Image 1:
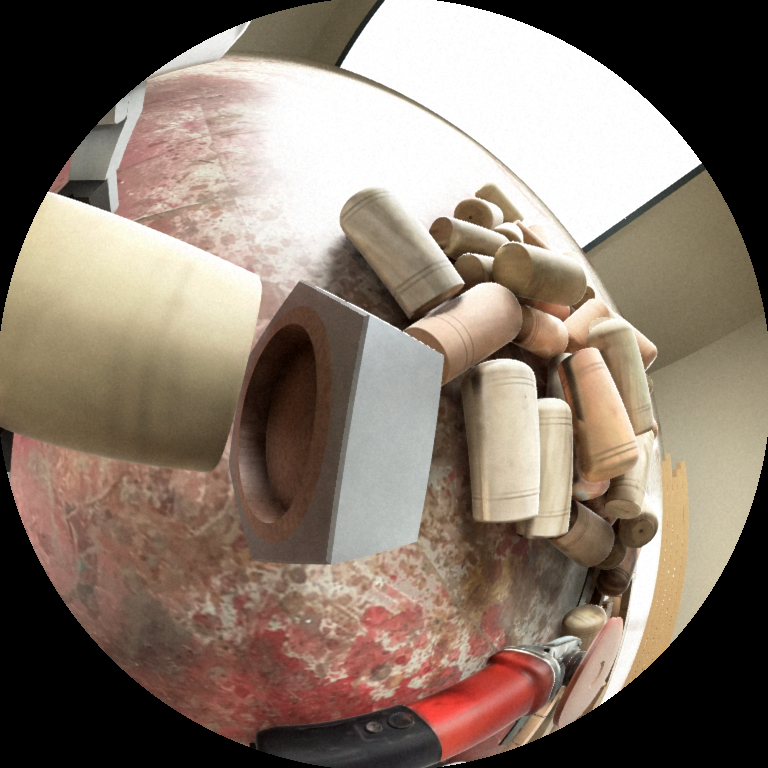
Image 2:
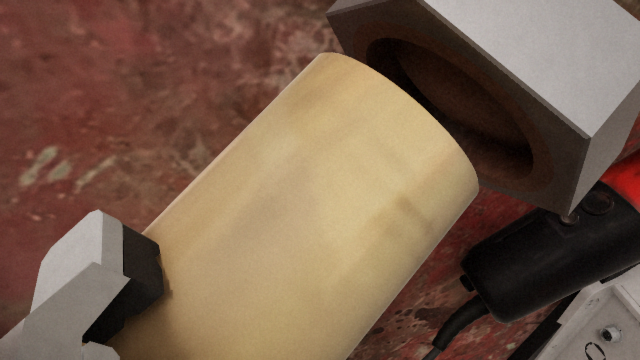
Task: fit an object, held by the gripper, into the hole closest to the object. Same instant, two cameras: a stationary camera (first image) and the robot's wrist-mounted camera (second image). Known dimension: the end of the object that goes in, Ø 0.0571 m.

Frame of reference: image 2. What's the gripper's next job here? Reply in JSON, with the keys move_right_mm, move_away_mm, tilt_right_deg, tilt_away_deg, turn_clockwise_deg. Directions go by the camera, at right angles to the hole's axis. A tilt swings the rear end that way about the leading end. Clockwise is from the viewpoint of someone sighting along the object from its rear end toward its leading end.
{"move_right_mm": 7.7, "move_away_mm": 8.3, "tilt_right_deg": 0, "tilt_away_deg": 0, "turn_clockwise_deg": 0}
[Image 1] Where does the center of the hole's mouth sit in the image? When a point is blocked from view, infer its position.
[265, 420]
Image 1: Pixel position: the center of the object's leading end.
[224, 371]
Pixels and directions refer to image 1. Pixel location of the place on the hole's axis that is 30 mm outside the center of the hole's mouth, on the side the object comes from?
[164, 398]
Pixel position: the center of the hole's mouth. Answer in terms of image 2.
[441, 113]
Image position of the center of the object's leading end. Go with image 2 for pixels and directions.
[394, 127]
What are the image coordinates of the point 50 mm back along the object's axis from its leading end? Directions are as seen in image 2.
[271, 264]
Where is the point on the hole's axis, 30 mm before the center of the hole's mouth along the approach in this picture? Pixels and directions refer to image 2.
[375, 190]
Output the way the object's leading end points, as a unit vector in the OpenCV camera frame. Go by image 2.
[0.67, -0.74, 0.06]
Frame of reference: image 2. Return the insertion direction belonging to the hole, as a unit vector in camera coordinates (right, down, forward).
[0.66, -0.75, 0.06]
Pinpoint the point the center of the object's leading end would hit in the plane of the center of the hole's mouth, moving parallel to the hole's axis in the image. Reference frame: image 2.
[428, 88]
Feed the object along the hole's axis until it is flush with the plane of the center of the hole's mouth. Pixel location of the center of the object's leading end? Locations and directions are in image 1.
[269, 383]
